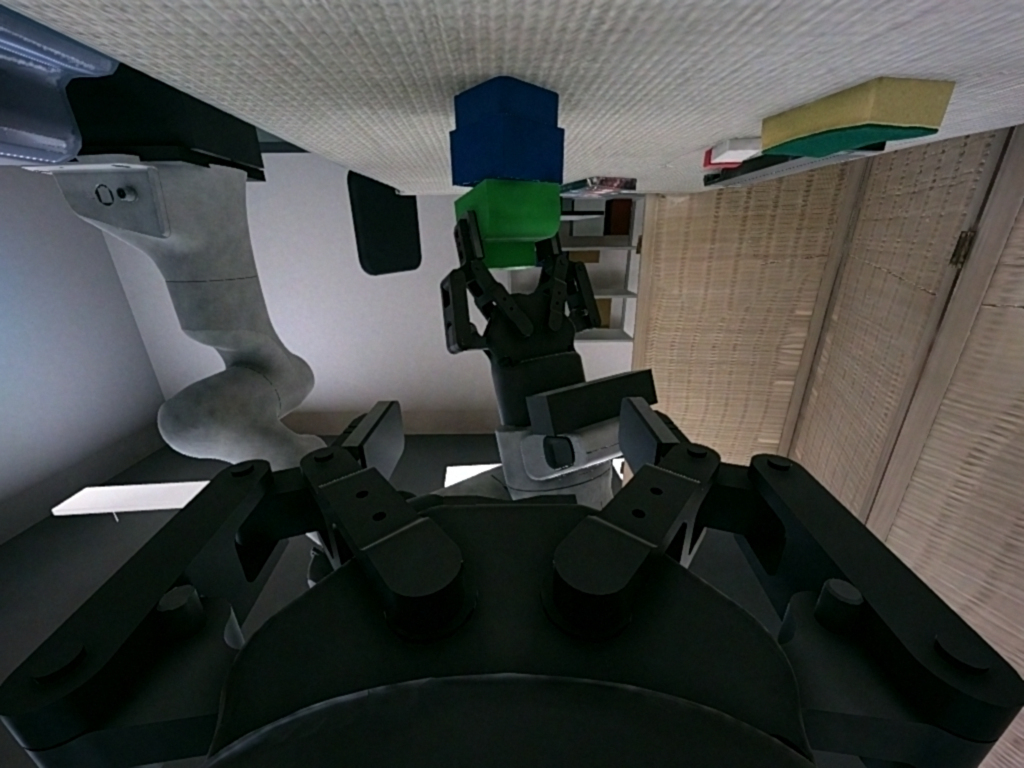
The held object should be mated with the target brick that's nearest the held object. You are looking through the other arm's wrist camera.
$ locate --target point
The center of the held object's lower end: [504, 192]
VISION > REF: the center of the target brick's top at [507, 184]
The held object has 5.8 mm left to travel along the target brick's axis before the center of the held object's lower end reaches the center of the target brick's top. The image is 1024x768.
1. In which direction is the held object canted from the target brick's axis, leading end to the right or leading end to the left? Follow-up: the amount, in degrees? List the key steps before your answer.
Leading end at [504, 192]
50 mm back along its center line: [510, 258]
If it were straight, that would be at [505, 258]
The difference has a component of 4.8 px to the right
At about 1.19 px/mm, that's 4.8 / 1.19 = 4.0 mm
Its back end leans asin(4.0 / 50) = 5° that way, so its leading end points to the left
Answer: left, 5°
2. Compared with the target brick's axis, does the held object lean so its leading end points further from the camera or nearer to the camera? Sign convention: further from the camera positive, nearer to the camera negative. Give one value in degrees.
8
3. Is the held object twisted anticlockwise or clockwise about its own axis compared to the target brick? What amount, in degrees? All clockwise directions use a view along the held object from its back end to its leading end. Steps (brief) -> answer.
Across its leading end, its midline runs from [468, 191] to [537, 194]
Matched to the target brick, that would run from [473, 188] to [532, 196]
So it's rolled about 13° anticlockwise
Answer: anticlockwise, 13°
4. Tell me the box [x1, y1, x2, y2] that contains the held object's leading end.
[453, 178, 559, 203]
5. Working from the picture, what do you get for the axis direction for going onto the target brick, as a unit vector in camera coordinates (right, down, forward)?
[-0.01, -0.93, -0.36]
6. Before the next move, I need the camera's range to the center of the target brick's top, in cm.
34.1 cm
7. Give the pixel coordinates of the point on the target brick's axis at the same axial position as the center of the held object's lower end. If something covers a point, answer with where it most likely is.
[507, 192]
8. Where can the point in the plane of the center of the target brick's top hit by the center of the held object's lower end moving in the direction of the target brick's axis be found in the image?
[504, 184]
